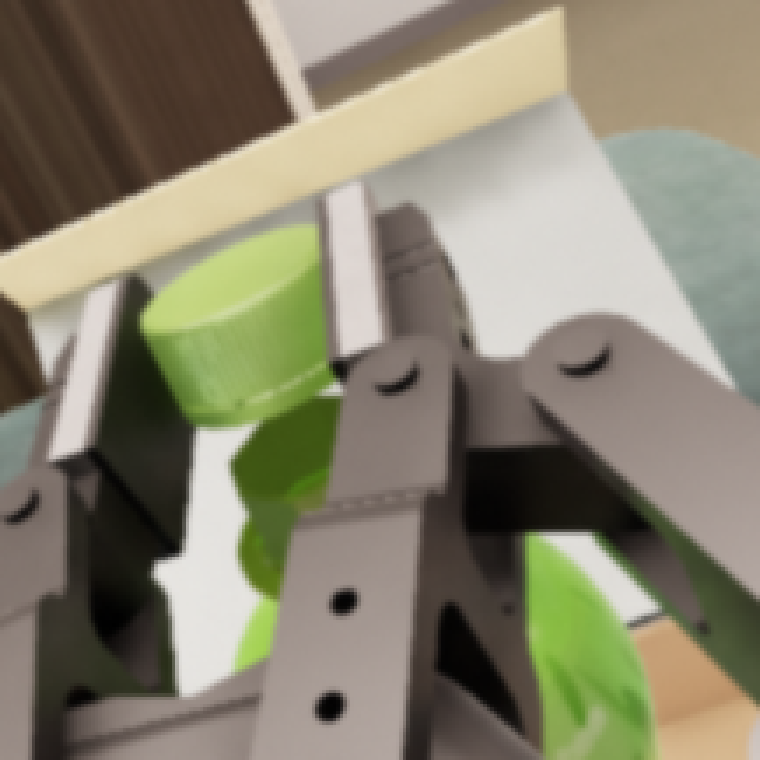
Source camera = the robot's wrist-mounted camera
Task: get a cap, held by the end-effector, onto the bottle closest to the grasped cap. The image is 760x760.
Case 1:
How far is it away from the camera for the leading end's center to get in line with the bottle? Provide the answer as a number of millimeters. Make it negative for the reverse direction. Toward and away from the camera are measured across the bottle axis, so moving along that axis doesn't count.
-4

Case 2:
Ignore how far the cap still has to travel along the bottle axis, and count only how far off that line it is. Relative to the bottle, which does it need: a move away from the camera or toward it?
toward

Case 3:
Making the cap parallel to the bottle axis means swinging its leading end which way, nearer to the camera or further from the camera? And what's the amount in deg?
7° further

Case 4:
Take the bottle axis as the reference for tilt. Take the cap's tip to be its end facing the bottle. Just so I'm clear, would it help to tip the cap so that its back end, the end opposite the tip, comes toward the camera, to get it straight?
Yes
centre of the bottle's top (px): (305, 445)
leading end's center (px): (279, 368)
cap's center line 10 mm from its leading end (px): (249, 309)
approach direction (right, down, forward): [0.39, 0.81, 0.44]
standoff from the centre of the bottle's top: 11 mm
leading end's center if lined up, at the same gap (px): (276, 386)
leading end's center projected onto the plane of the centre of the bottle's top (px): (307, 426)
